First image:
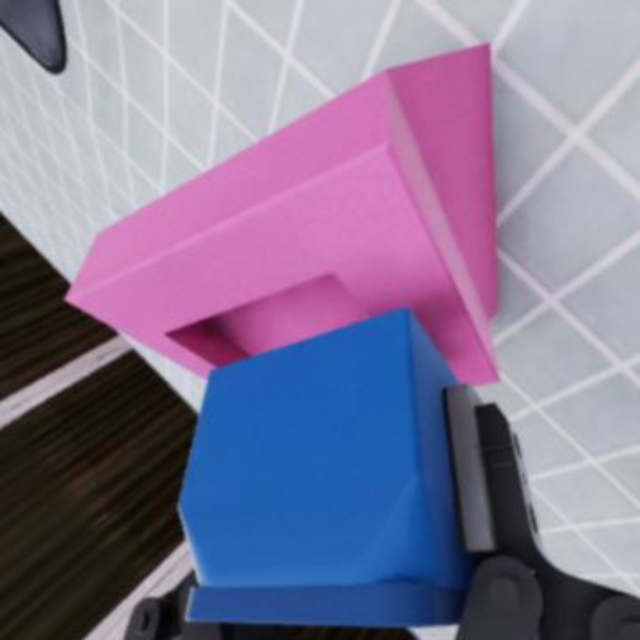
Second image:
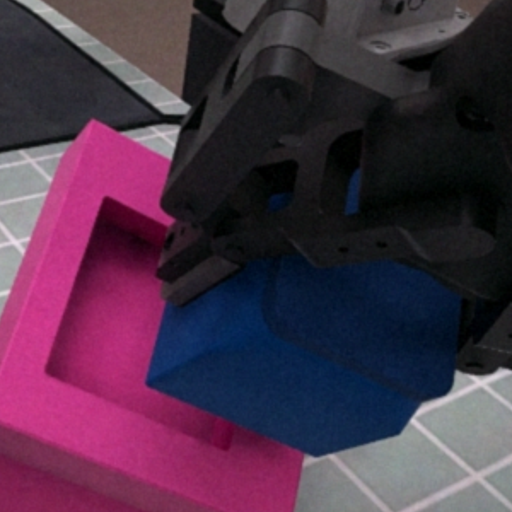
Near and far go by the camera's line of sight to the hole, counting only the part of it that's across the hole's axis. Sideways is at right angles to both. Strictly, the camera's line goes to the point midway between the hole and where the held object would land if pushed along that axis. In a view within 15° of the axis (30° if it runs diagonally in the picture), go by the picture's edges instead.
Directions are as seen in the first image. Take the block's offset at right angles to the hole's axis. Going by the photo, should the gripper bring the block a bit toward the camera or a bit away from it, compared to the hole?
A bit away from the camera, 12.3 mm.
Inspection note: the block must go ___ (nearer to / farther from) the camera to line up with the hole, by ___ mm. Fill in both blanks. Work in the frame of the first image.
Farther from, 12.3 mm
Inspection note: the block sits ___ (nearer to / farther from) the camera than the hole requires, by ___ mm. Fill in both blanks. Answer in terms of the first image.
Nearer to, 12.3 mm
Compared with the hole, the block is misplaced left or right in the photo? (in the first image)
Right
